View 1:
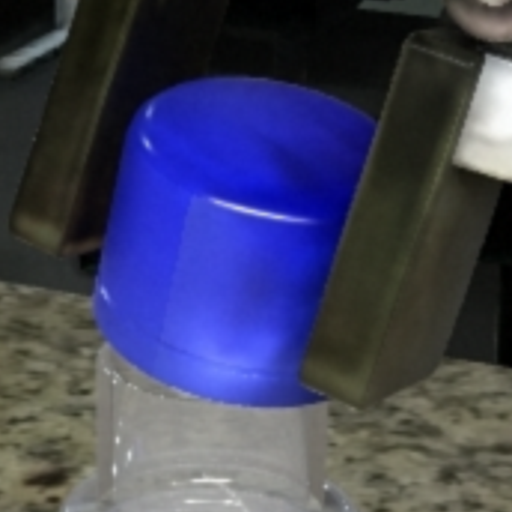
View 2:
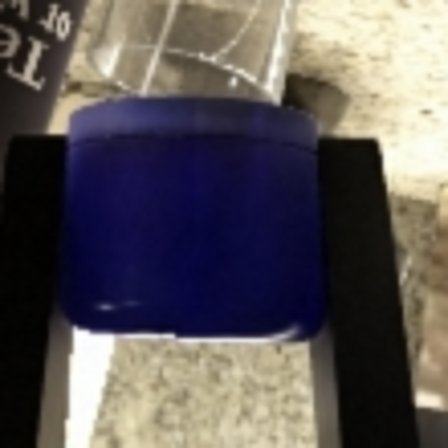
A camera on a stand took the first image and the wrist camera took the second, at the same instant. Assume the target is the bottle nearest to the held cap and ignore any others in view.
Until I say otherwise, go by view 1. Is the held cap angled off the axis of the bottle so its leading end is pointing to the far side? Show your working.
If it were straight, the held cap would be seen about 68° from end-on
It's seen about 58° from end-on
Its tail end leans 68 - 58 = 10° to the near side, so its leading end points to the far side
=> yes

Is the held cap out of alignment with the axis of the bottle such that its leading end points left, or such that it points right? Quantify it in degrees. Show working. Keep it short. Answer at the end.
Leading end at (233, 325)
20 mm back along its center line: (269, 162)
If it were straight, that would be at (237, 146)
The difference has a component of 31.6 px right
At about 9.68 px/mm, that's 31.6 / 9.68 = 3.3 mm
Its tail end leans asin(3.3 / 20) = 9° that way, so its leading end points left
=> left, 9 deg

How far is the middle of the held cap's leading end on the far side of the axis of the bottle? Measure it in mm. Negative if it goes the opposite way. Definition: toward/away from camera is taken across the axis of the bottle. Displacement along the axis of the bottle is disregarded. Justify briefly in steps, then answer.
View 1: leading end at (233, 325), bottle at (212, 359)
View 2: leading end at (192, 122), bottle at (180, 81)
Let g be the gap along the axis, d the offset away from view 1's camera, and s the offset to the right in view 1
s ≈ 2.2 mm
In view 1 it looks 3.6 mm out along the axis: 0.92 g + 0.39 d = 3.6
In view 2 it looks 4.4 mm out along the axis: 0.96 g - 0.23 d - 0.16 s = 4.4
Solving: g = 4.6 mm, d = -1.6 mm
=> -1.6
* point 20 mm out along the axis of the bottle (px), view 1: (215, 183)
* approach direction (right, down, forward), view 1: [0.00, 0.95, 0.31]
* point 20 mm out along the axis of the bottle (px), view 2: (139, 246)
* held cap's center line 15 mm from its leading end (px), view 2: (192, 255)
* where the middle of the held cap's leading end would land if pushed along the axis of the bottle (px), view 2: (201, 87)
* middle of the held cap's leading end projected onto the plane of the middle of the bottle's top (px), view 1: (233, 364)
